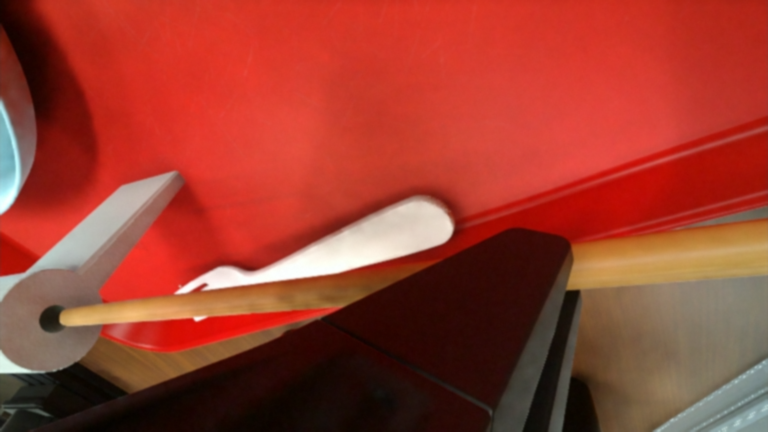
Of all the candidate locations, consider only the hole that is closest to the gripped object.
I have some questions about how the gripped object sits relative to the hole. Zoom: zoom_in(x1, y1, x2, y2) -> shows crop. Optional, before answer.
zoom_in(30, 260, 140, 370)
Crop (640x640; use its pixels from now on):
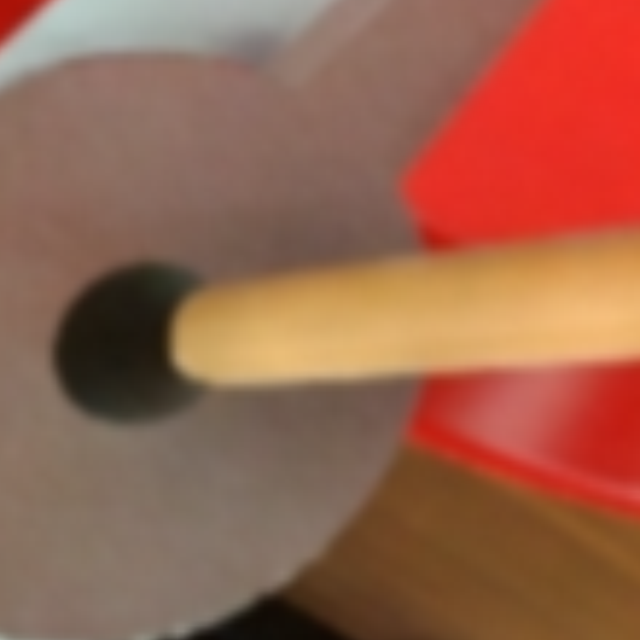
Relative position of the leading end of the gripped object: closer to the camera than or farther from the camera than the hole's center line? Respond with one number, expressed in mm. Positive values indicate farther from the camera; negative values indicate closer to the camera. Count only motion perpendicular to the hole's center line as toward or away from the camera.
2.0
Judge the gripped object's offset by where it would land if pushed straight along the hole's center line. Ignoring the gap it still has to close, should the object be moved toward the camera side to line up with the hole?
Yes
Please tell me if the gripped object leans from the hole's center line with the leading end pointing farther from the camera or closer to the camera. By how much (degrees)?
closer, 1 degree
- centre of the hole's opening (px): (143, 343)
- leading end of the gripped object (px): (215, 333)
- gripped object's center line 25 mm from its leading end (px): (544, 299)
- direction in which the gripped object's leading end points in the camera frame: [-0.90, 0.16, 0.41]
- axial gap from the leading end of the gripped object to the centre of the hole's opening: 2.4 mm
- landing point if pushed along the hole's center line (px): (187, 335)
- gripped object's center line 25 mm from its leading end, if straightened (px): (539, 304)
